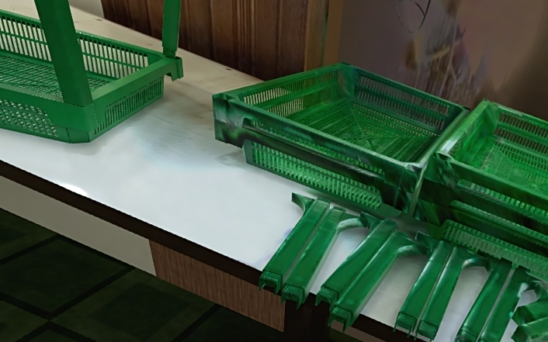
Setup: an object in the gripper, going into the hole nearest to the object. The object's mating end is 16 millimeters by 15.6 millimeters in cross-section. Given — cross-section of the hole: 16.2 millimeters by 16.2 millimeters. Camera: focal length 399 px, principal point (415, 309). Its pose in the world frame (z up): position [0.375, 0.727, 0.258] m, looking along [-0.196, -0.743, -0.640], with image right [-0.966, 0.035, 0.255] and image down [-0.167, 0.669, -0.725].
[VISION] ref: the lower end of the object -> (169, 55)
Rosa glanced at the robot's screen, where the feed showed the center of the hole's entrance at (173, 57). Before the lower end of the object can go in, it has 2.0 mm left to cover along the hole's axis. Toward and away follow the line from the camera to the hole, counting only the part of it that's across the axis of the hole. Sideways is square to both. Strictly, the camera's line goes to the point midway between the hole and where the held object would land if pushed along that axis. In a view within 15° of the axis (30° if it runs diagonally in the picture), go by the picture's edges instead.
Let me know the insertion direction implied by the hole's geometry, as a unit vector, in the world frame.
[0.00, 0.00, -1.00]
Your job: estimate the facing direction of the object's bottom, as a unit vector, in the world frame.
[0.19, 0.00, -0.98]
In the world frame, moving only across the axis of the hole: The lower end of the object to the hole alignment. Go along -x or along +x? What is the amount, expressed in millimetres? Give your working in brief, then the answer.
Move right ≈ 4.9 mm, along [-0.92, -0.39, 0.00]
Move to the far side ≈ 0.2 mm, along [0.39, -0.92, 0.00]
x: 4.9 × -0.92 + 0.2 × 0.39 = -4.4 mm
Final answer: 4.4 mm -x
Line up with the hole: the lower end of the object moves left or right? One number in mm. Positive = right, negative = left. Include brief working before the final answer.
Bottom at (169, 55), hole at (173, 57)
Gap along the axis ≈ 2.0 mm
Pushed straight in, it lands at (169, 56)
Its miss has a component of 3.8 px left
Scale that way ≈ 0.78 px/mm
Offset = 3.8 / 0.78 = 4.9 mm
Final answer: +4.9
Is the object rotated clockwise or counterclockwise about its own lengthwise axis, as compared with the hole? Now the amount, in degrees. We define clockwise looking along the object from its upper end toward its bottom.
Hard to tell from this view: probably between 5° counterclockwise and 43° counterclockwise. A closer look or another angle would help.
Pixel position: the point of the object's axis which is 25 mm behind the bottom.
(170, 37)
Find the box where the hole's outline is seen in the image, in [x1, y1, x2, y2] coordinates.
[165, 54, 181, 59]
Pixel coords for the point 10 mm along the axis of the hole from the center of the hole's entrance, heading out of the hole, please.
(172, 49)
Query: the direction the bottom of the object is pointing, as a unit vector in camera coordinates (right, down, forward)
[-0.43, 0.68, 0.59]
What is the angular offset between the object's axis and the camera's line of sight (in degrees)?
72
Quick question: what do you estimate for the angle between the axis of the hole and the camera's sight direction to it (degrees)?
75
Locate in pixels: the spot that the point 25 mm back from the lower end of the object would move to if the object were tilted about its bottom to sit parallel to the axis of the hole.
(166, 35)
